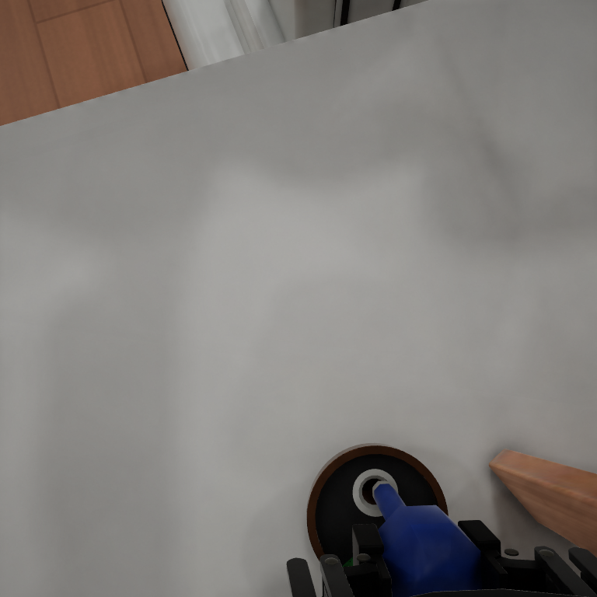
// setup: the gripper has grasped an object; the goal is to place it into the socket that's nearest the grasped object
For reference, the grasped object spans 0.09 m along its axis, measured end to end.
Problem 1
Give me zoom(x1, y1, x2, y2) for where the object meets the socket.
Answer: zoom(330, 430, 430, 530)
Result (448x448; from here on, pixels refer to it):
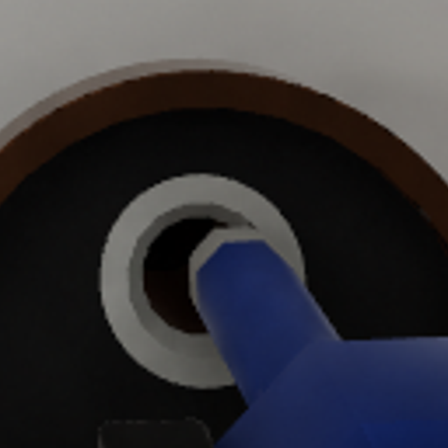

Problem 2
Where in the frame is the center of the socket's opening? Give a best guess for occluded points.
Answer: [202, 280]

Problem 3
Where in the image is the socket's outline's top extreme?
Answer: [201, 207]

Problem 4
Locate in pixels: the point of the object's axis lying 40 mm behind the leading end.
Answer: [320, 414]

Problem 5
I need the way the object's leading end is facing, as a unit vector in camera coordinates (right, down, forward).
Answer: [-0.04, 0.04, 1.00]

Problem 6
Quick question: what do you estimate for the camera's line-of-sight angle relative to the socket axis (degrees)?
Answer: 14°

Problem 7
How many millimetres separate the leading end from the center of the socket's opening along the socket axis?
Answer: Hard to tell from nearly end-on: roughly 0 to 15 mm. A look from the side would settle it.

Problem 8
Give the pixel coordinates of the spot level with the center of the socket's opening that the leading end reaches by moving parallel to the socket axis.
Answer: [229, 264]

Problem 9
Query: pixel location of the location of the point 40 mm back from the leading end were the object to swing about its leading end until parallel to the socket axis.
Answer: [300, 359]

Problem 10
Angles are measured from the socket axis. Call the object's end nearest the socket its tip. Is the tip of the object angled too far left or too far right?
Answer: Too far left

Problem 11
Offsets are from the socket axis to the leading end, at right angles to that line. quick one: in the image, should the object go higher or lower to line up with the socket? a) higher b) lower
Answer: b

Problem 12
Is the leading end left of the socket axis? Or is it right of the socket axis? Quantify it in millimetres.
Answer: Right, 2.9 mm

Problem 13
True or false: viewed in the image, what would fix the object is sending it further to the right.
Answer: False

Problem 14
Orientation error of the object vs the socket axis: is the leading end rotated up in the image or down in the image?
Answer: Up
